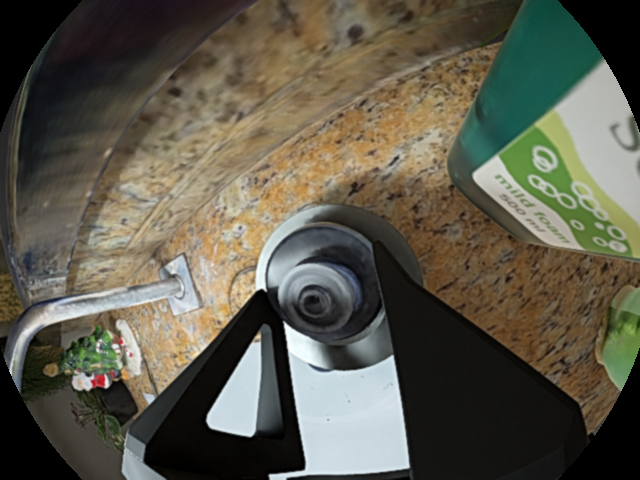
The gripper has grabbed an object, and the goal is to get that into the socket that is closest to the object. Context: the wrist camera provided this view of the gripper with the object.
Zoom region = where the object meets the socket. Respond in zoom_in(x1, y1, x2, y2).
zoom_in(180, 110, 450, 380)
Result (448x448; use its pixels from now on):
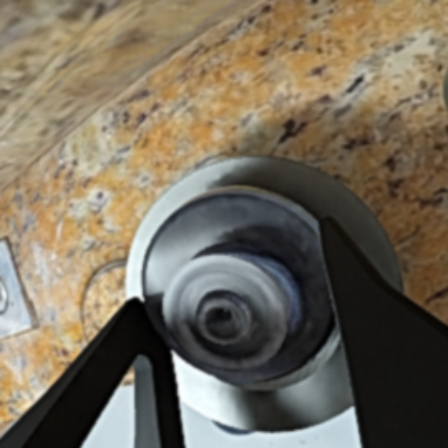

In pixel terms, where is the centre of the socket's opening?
(250, 307)

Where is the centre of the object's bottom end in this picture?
(241, 287)

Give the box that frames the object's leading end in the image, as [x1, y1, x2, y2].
[148, 186, 342, 372]

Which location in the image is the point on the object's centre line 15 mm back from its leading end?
(225, 312)

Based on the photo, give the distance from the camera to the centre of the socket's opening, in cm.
10.4 cm

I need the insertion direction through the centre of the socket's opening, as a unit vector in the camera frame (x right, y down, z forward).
[0.32, -0.04, 0.95]

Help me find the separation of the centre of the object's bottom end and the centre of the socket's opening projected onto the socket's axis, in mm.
8 mm

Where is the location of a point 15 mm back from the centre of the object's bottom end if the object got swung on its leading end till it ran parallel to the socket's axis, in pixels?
(219, 302)

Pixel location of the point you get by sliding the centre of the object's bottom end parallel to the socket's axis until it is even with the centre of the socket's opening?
(249, 281)

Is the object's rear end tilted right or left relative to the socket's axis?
Right

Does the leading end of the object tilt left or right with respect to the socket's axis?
Left

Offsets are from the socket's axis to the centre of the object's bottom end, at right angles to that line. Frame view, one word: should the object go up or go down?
down

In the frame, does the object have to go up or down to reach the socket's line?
It has to go down in the frame.

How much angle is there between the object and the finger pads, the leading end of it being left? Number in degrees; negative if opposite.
0

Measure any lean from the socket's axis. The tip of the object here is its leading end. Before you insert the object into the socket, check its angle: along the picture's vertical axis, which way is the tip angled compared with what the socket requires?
Up

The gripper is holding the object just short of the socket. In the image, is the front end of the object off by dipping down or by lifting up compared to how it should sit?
up

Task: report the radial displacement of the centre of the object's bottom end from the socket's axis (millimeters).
7 mm
